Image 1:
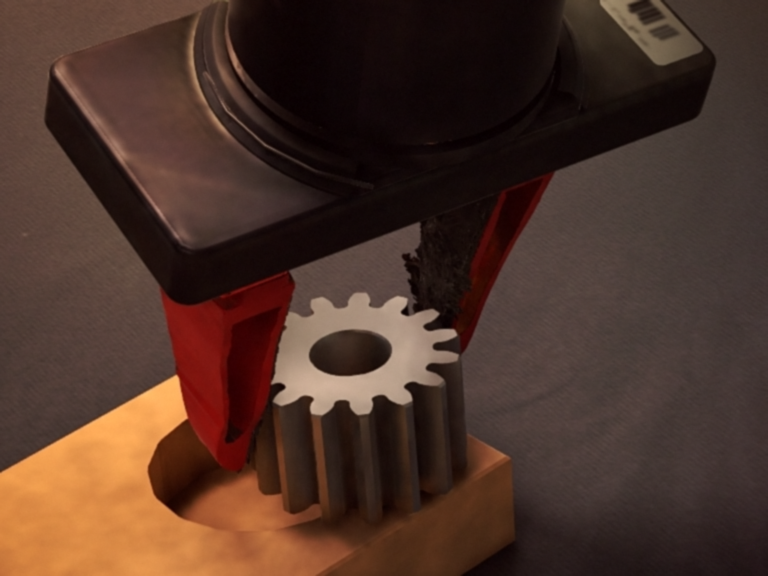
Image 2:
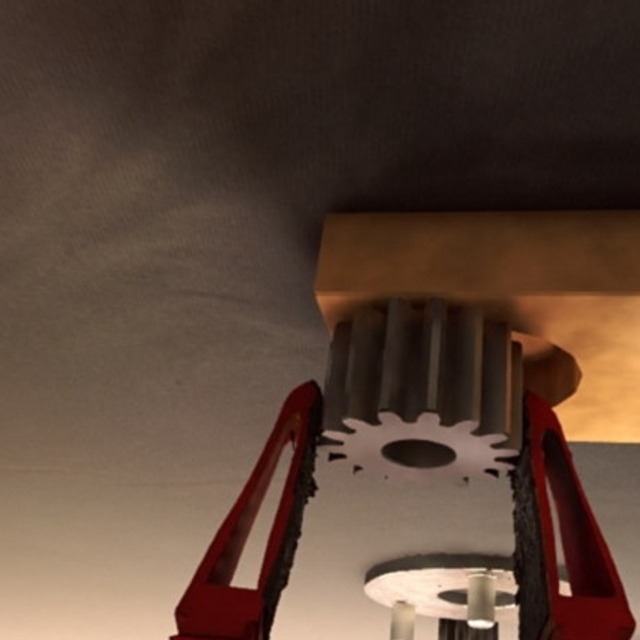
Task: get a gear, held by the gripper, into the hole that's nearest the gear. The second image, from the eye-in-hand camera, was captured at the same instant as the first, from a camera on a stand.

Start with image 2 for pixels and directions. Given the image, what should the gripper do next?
Move the gear 14.4 mm to the right and 13.6 mm further from the camera. Then slide it straight in.
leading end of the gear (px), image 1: (360,459)
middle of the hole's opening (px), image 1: (260,462)
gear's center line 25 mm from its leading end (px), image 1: (350,353)
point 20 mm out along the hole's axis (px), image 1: (251,378)
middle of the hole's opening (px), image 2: (487,378)
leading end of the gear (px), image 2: (426,348)
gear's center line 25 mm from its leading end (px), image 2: (418,452)
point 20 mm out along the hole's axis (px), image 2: (484,456)
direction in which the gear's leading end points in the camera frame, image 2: [0.06, -0.89, 0.45]
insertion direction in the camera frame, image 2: [0.07, -0.89, 0.45]
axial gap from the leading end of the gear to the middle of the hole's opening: 0.6 mm
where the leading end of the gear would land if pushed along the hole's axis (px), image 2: (426,346)
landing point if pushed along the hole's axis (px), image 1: (360,462)
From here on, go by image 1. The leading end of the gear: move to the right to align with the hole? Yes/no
no
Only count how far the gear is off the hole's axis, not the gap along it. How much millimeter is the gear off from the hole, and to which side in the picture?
19.5 mm to the right
